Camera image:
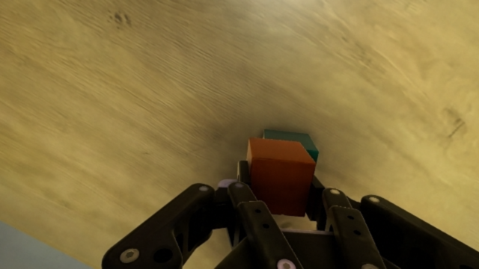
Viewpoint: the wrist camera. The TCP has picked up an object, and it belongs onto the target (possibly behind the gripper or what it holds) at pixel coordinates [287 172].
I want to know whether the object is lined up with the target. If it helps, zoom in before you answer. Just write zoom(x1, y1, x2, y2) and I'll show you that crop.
zoom(170, 80, 330, 240)
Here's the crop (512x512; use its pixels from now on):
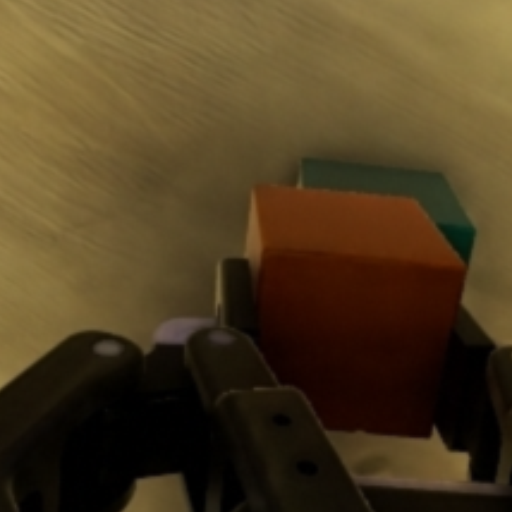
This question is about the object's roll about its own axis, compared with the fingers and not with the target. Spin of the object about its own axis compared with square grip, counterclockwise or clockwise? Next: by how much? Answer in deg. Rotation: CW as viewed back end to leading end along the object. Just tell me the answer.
Clockwise, 1°
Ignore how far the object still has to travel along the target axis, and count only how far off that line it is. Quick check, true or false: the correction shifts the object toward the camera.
False
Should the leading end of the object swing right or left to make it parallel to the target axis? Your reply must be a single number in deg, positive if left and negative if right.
-5
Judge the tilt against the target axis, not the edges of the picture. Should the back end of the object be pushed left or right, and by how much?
Left, 5°
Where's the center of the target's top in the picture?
[375, 296]
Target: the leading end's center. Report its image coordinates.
[323, 264]
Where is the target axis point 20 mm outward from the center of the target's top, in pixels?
[383, 331]
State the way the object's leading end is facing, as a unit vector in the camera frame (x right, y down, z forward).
[0.00, -0.29, 0.96]
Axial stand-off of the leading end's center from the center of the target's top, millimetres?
32.3 mm
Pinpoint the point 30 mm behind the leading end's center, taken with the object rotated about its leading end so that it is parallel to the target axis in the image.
[329, 327]
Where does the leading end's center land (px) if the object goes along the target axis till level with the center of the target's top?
[318, 215]
